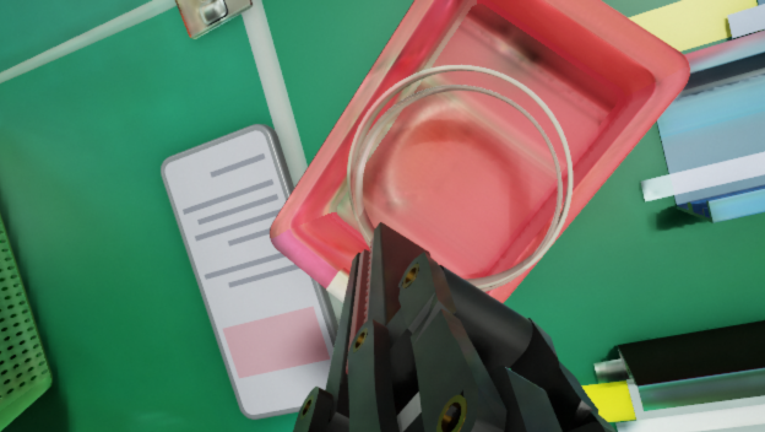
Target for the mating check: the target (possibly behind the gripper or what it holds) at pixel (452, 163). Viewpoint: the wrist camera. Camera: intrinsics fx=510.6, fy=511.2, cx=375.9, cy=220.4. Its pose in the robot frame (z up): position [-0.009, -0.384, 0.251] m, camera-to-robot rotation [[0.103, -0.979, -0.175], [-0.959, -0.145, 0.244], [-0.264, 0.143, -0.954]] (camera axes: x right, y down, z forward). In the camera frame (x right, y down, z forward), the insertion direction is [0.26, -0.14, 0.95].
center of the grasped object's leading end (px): (455, 186)
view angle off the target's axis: 7 degrees
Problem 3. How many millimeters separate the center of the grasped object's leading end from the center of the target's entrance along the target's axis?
Can't tell exactly when looking along the axis: probably 6 to 27 mm. A side view would help.
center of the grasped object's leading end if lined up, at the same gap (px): (449, 164)
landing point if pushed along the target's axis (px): (459, 184)
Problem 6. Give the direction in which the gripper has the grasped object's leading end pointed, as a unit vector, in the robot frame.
[0.05, -0.05, -1.00]
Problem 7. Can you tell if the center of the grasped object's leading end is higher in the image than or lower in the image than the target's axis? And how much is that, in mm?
lower, 8.1 mm
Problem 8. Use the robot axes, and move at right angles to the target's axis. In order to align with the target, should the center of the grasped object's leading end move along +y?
yes
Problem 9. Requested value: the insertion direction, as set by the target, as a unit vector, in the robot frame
[0.00, 0.00, -1.00]
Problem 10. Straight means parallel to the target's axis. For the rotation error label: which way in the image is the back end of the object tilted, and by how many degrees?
Left, 3°
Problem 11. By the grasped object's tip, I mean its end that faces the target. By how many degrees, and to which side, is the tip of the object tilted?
3° to the right
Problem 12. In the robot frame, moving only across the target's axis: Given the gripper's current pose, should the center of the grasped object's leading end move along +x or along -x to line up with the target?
+x
